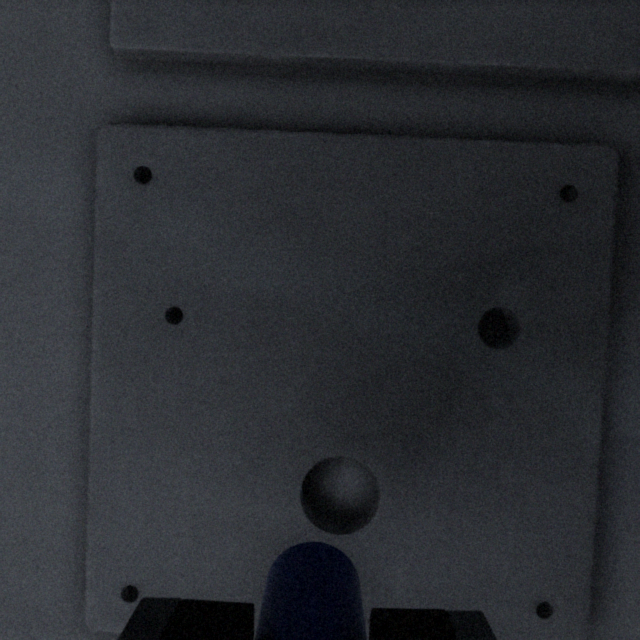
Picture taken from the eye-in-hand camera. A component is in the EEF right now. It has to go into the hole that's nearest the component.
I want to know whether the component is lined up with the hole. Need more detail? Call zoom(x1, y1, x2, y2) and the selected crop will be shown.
zoom(190, 350, 480, 640)
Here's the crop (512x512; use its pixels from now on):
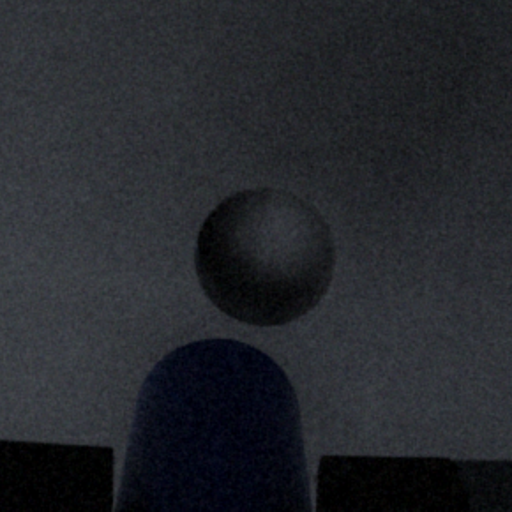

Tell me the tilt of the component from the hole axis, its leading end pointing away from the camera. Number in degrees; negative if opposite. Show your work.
Leading end at (217, 417)
10 mm back along its center line: (215, 471)
If it were straight, that would be at (216, 471)
The difference has a component of 0.2 px toward the camera
At about 11.15 px/mm, that's 0.2 / 11.15 = 0.0 mm
Its rear end leans asin(0.0 / 10) = 0° that way
So: 0

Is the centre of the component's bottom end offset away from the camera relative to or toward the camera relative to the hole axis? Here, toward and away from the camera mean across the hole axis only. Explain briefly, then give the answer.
Leading end at (217, 417), hole at (266, 256)
Gap along the axis ≈ 29.3 mm
Pushed straight in, it lands at (218, 306)
Its miss has a component of 47.2 px away from the camera
Scale that way ≈ 8.03 px/mm
Offset = 47.2 / 8.03 = 5.9 mm
So: Away

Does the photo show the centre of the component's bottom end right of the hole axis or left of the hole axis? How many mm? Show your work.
Leading end at (217, 417), hole at (266, 256)
Gap along the axis ≈ 29.3 mm
Pushed straight in, it lands at (218, 306)
Its miss has a component of 49.9 px left
Scale that way ≈ 8.15 px/mm
Offset = 49.9 / 8.15 = 6.1 mm
So: Left, 6.1 mm
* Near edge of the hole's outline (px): (262, 187)
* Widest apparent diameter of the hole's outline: 140 px
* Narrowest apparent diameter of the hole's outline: 137 px
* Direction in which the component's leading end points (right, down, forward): [0.00, -0.05, 1.00]
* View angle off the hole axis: 18°
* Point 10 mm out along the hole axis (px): (269, 285)
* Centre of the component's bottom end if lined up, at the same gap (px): (277, 355)
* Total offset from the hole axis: 8.5 mm
